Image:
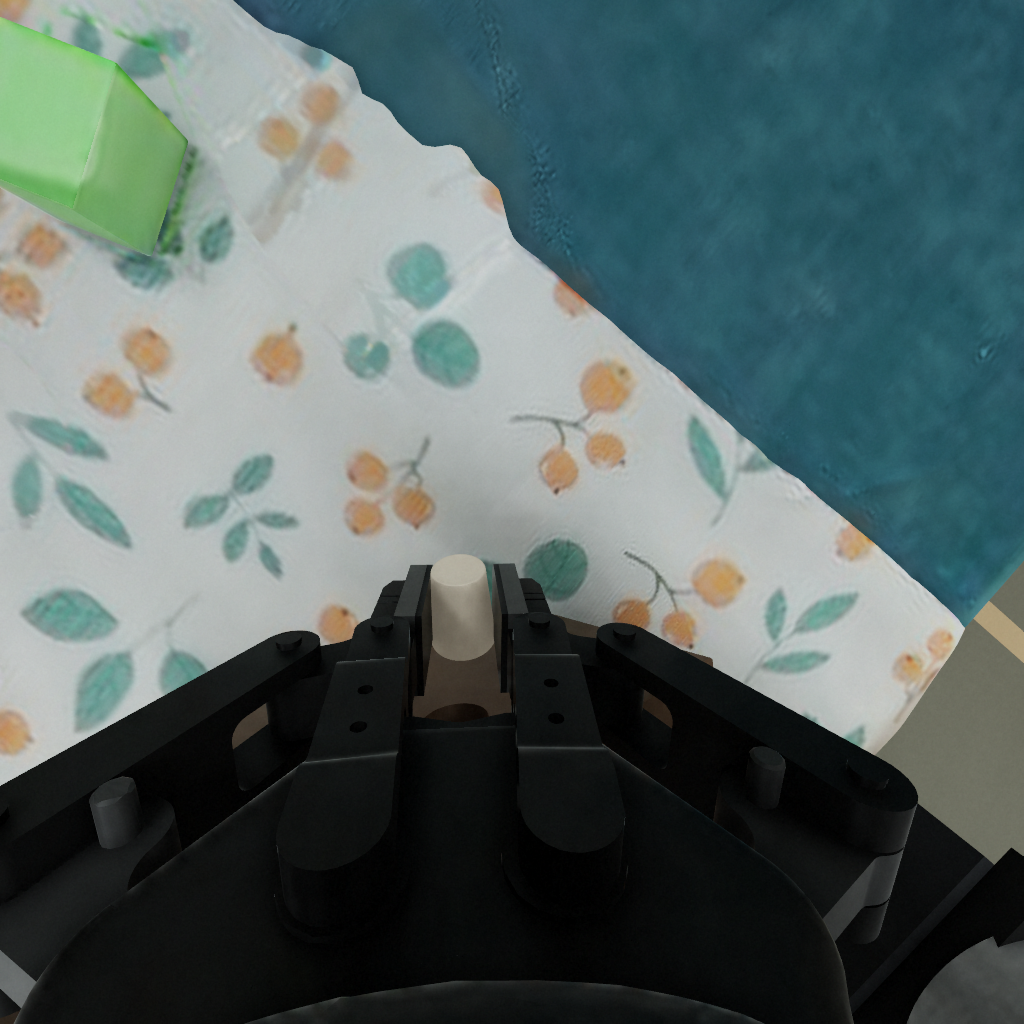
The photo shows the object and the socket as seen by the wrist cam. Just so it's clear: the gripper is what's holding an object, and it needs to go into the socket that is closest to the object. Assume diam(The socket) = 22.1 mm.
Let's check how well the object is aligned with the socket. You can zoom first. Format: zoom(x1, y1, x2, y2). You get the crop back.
zoom(310, 490, 630, 810)
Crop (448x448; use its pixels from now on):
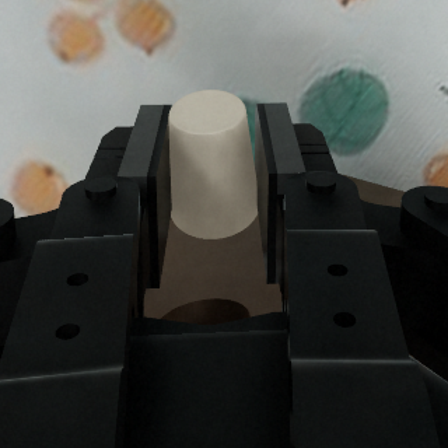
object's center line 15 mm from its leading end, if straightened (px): (207, 142)
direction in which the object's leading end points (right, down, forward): [0.01, 0.87, 0.50]
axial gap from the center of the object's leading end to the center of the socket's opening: 27.0 mm
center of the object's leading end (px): (215, 206)

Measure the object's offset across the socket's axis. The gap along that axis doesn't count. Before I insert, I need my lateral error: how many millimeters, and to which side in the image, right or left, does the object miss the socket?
6.2 mm, right
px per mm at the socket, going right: 4.4
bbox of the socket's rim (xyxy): [153, 298, 249, 351]

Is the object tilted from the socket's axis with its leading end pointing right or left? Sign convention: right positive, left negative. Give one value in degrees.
-1
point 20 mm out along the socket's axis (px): (191, 240)
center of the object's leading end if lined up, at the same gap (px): (187, 210)

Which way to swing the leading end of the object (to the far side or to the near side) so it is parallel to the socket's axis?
near side

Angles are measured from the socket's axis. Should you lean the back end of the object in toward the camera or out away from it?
away
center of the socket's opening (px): (202, 323)
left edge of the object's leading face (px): (170, 213)
